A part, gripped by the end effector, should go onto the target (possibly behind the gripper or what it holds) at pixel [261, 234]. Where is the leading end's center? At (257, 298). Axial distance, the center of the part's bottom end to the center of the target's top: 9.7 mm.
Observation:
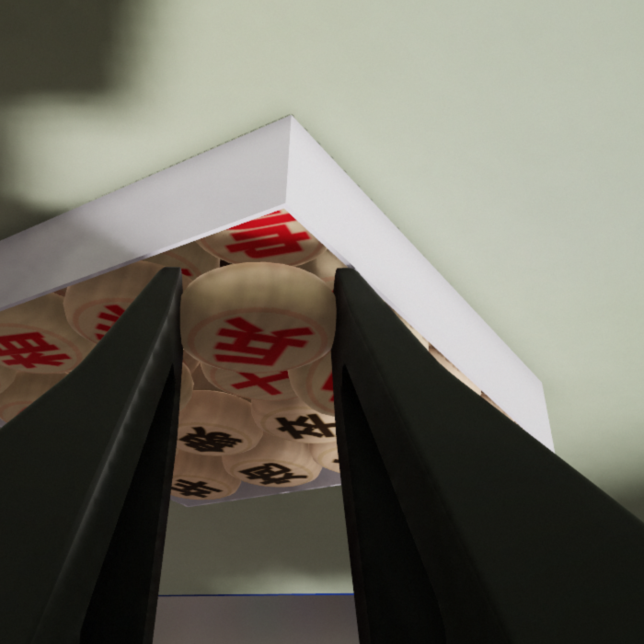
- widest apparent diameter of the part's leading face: 154 px
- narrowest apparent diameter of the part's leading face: 79 px
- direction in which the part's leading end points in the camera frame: [-0.02, -0.74, 0.67]
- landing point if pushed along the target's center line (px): (262, 248)
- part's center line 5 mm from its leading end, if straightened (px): (255, 326)
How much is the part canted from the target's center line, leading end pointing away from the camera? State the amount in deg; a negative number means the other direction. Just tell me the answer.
1.0
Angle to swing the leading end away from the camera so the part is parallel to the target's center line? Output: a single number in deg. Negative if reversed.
-1.0
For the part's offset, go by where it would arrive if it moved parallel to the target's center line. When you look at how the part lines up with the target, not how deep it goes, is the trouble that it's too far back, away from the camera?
Yes
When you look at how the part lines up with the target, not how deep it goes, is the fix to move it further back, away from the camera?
No
